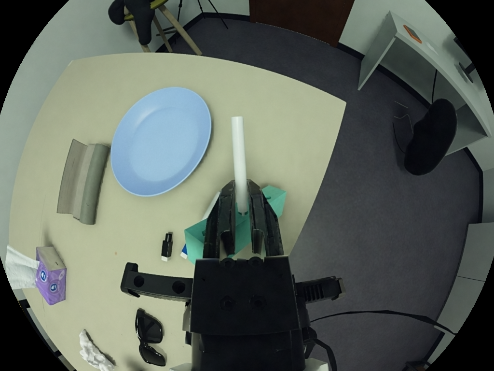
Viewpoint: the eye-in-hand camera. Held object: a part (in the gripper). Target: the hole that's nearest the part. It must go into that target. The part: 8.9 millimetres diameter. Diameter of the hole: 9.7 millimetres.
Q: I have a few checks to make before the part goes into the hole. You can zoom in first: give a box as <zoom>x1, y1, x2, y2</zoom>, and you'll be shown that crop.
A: <zoom>190, 150, 290, 250</zoom>
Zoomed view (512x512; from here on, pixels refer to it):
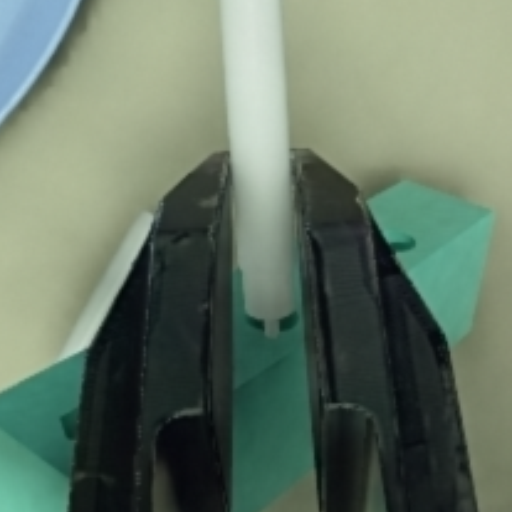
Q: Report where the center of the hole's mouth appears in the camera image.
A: [270, 316]
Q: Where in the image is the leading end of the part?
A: [272, 337]
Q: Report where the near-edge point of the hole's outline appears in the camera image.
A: [269, 331]
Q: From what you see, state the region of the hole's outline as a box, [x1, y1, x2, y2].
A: [242, 301, 298, 331]
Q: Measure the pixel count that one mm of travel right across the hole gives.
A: 5.9
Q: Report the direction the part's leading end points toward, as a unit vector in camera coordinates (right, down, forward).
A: [0.05, 0.93, 0.38]
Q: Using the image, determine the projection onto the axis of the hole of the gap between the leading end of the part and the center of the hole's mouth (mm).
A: 1.6 mm
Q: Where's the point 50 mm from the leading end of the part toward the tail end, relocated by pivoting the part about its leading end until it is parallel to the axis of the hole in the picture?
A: [302, 32]
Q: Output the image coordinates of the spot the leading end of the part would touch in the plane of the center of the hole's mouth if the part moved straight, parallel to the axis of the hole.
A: [271, 346]
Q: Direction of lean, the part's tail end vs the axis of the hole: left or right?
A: left
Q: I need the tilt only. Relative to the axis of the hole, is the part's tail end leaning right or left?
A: left
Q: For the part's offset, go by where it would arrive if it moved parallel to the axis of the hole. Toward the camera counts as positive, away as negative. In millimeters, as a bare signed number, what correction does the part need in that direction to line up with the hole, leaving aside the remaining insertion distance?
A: -9.2
